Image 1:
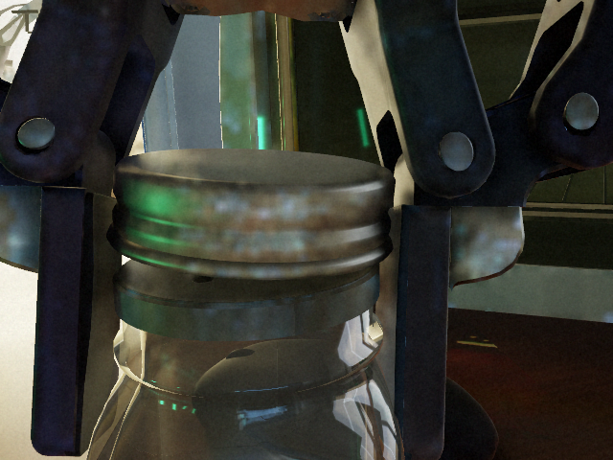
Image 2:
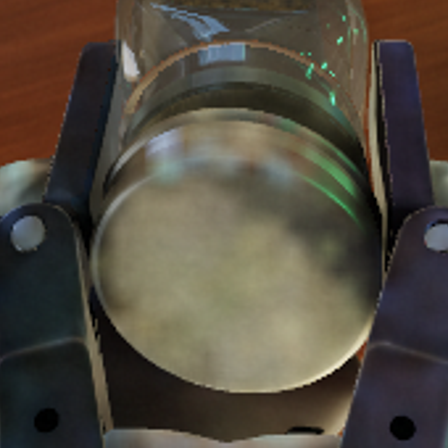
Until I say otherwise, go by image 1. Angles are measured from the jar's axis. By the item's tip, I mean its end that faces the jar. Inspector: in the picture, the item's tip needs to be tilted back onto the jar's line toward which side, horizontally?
Right
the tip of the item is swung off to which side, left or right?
left
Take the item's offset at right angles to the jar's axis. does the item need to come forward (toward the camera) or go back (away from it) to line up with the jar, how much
forward, 4.5 mm
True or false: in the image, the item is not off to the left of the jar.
True
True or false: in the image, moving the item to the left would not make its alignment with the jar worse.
True
